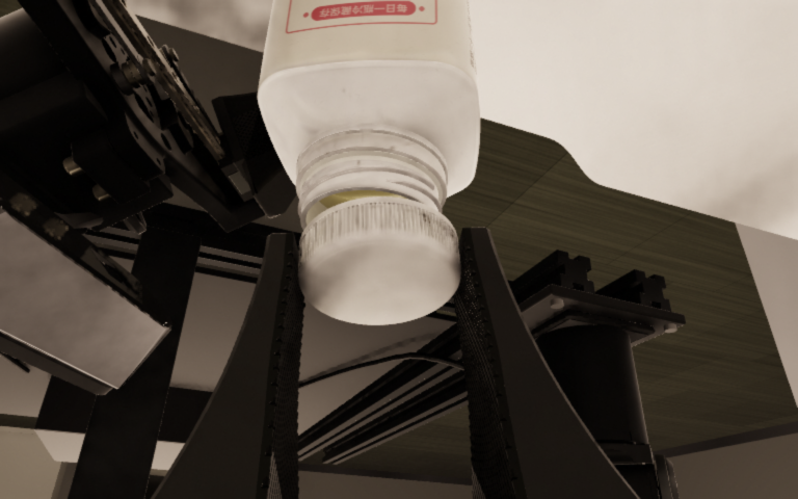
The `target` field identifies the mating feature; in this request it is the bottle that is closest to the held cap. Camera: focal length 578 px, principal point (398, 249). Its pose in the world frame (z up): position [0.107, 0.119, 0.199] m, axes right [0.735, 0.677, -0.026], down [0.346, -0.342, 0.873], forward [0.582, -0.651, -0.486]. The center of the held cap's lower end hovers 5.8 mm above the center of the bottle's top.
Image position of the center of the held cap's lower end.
(379, 249)
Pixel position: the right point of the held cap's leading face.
(457, 248)
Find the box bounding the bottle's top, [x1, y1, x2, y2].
[299, 187, 439, 260]
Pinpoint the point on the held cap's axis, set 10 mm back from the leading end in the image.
(380, 282)
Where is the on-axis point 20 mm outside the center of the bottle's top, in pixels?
(365, 298)
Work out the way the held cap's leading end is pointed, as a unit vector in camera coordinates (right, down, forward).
[-0.06, -0.80, 0.60]
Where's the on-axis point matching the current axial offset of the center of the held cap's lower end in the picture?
(368, 247)
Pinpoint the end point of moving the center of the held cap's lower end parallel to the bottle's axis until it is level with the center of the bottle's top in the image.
(380, 229)
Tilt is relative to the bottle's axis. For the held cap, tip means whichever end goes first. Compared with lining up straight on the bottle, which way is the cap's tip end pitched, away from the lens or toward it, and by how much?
Away from the lens, 8°
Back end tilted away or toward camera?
toward
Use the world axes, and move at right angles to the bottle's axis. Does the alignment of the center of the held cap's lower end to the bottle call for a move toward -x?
Yes
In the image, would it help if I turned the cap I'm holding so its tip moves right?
Yes
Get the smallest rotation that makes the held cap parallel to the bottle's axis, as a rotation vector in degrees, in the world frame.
[9, 2, 0]
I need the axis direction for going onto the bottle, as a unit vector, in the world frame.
[0.00, 0.00, -1.00]
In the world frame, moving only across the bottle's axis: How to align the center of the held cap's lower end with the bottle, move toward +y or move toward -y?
-y
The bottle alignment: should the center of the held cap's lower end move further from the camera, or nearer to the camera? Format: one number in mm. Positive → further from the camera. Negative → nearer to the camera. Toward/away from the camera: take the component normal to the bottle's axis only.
-0.6
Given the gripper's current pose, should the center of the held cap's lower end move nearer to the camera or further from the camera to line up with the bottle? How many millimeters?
Nearer, 0.6 mm
